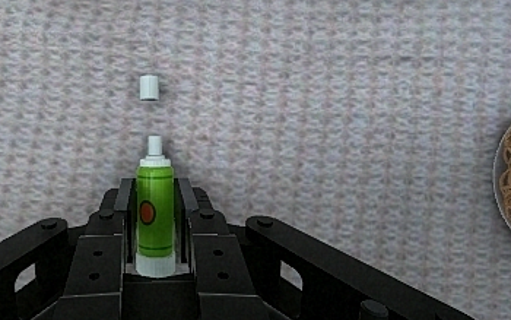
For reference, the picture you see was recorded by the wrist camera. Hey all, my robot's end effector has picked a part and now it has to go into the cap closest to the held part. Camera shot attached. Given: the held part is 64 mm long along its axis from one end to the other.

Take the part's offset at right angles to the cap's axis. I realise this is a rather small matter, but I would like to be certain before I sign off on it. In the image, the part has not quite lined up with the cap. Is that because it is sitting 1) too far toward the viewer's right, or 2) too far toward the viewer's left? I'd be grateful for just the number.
1

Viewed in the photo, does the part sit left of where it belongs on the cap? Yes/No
No

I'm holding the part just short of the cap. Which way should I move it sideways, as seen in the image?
Left.
